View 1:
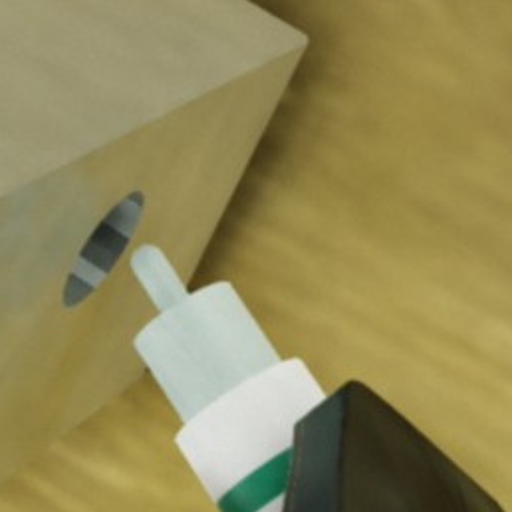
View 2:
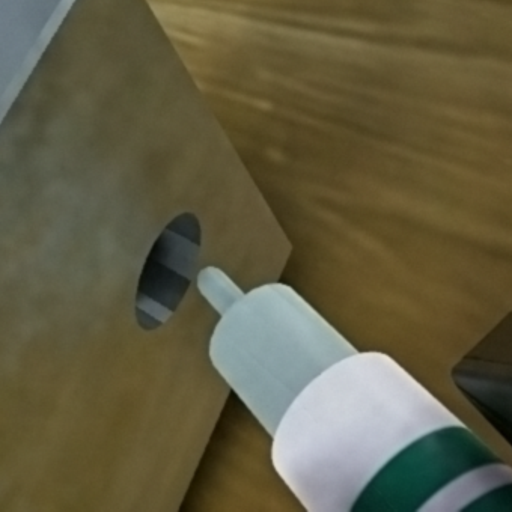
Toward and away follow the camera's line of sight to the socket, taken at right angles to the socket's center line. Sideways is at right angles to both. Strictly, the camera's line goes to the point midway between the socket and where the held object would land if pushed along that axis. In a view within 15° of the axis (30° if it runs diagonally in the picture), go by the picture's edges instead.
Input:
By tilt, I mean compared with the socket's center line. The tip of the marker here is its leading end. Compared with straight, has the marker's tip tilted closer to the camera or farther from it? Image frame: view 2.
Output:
Farther from the camera.
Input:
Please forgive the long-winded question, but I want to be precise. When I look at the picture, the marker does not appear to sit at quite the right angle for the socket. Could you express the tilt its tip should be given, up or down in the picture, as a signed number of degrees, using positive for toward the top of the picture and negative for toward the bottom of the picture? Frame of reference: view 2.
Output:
-17°
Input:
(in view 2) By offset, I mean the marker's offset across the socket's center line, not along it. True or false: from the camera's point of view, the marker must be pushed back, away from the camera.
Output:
False
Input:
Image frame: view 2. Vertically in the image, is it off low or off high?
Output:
High
